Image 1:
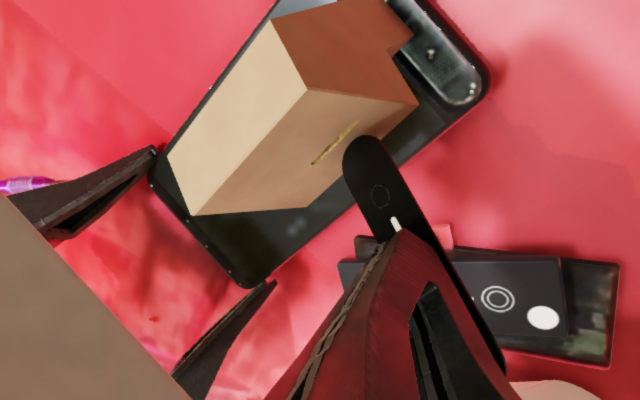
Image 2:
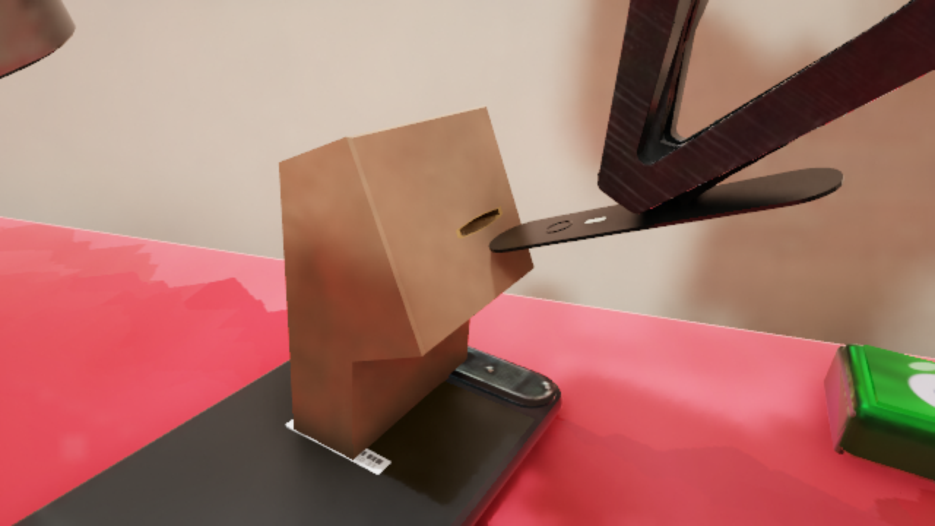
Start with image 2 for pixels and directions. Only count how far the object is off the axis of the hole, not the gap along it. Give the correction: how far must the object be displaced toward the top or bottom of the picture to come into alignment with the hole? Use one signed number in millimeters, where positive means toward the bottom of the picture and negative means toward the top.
-5.0 mm
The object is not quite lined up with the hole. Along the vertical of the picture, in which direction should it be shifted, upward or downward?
Upward
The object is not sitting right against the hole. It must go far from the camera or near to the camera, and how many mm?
Near to the camera, by 3.2 mm.
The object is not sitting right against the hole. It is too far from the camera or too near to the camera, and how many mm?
Too far from the camera, by 3.2 mm.
